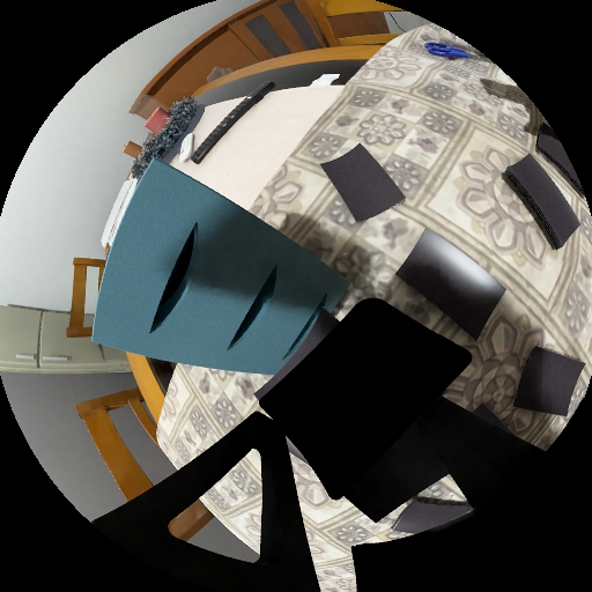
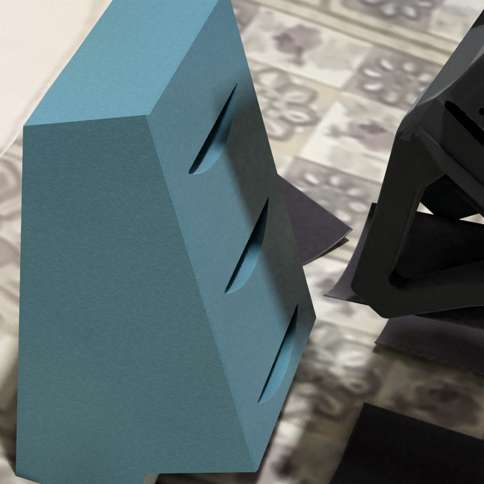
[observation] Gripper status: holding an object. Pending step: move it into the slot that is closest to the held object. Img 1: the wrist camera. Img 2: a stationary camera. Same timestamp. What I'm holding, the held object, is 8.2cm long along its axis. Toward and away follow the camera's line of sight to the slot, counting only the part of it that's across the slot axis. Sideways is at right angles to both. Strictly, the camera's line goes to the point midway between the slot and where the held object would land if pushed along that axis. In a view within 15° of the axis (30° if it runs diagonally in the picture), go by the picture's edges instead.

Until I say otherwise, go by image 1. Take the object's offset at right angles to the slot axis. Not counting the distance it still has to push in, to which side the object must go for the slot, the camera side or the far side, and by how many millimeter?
To the camera side, 2.0 mm.
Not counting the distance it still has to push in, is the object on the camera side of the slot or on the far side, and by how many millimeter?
On the far side, 2.0 mm.
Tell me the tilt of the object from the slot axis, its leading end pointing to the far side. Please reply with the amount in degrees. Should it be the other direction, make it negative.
-15
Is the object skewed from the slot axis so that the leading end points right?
no
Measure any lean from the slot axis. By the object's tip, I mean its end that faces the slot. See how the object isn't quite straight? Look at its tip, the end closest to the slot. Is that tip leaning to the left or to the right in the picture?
Left
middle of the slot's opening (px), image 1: (256, 313)
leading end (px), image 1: (288, 355)
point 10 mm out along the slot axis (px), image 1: (264, 324)
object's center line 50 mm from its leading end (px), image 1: (375, 446)
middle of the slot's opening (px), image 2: (250, 255)
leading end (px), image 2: (348, 256)
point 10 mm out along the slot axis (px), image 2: (281, 253)
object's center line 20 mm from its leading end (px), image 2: (411, 269)
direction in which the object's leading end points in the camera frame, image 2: [-0.94, -0.19, 0.28]
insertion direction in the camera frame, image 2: [-0.94, 0.06, 0.35]
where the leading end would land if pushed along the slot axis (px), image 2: (251, 261)
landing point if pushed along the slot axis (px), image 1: (257, 315)
